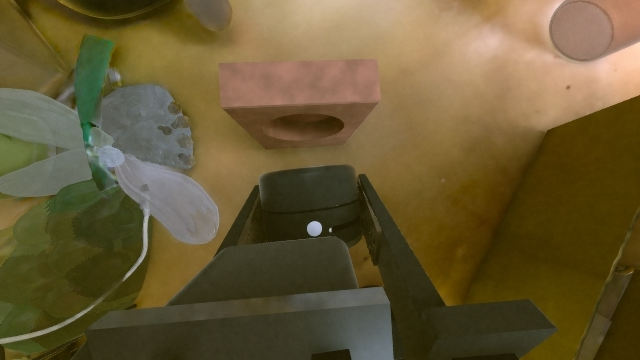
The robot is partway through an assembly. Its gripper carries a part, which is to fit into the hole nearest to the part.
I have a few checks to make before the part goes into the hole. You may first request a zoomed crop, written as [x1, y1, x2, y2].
[190, 0, 500, 310]
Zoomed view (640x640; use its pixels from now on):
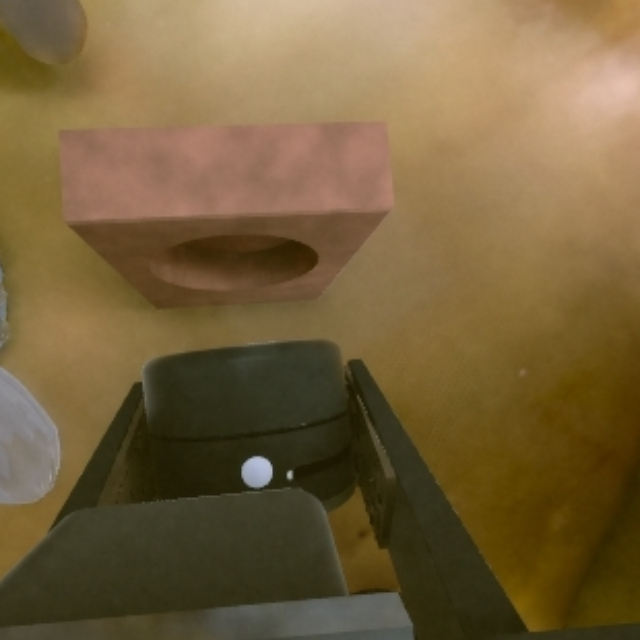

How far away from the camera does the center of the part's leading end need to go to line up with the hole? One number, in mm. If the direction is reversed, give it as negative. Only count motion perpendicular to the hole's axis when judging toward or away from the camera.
20

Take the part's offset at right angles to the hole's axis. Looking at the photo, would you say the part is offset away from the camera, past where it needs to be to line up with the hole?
No

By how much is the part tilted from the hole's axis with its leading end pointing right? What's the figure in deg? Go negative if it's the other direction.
-2

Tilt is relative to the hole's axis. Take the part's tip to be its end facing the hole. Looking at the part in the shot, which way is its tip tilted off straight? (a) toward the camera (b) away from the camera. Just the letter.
a

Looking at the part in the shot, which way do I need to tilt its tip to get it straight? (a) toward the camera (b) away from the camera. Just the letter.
b

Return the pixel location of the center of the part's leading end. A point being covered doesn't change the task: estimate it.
(241, 349)

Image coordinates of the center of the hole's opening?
(235, 268)

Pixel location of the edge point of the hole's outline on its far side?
(237, 289)

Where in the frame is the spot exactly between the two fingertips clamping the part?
(252, 406)

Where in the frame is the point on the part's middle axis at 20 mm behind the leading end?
(249, 418)

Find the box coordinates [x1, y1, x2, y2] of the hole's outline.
[149, 234, 318, 290]

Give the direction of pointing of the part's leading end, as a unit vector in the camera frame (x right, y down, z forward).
[-0.11, -0.99, -0.03]

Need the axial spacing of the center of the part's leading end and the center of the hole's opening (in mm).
30

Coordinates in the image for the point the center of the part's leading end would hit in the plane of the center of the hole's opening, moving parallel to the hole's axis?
(234, 245)

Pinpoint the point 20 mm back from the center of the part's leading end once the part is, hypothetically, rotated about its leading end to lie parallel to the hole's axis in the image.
(247, 419)
